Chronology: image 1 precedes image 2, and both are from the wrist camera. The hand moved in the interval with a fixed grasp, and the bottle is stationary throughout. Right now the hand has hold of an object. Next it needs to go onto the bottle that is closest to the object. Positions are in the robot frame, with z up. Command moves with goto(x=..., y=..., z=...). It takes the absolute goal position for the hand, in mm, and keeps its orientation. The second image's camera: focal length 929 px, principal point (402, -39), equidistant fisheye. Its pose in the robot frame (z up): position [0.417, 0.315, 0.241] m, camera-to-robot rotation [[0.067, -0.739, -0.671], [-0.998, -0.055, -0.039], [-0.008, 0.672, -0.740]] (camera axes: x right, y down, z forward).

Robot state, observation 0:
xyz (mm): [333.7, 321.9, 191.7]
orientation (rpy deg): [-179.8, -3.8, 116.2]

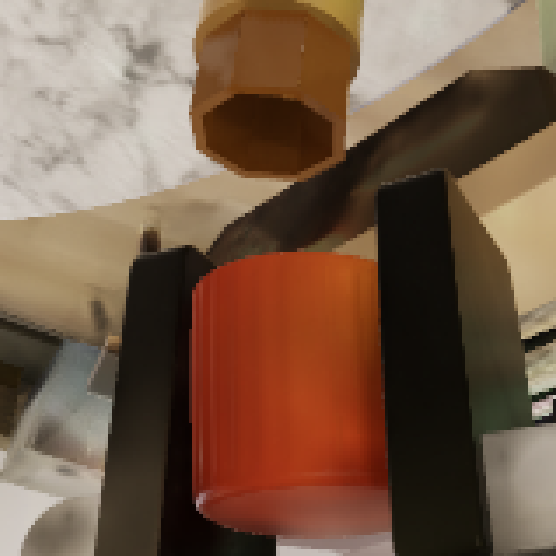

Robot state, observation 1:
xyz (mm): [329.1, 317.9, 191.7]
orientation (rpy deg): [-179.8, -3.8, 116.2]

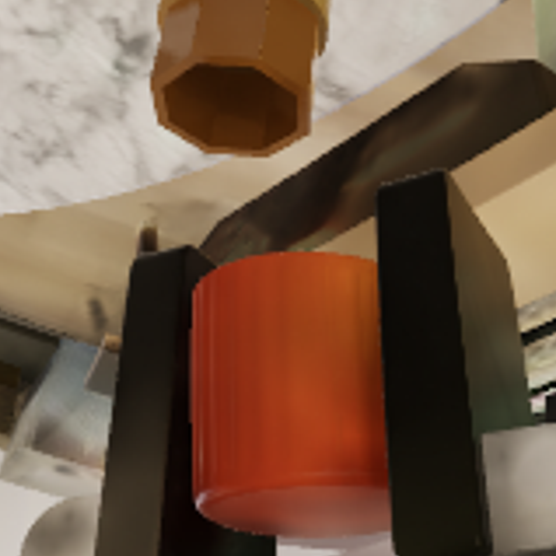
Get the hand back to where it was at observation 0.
goto(x=333.7, y=321.9, z=191.7)
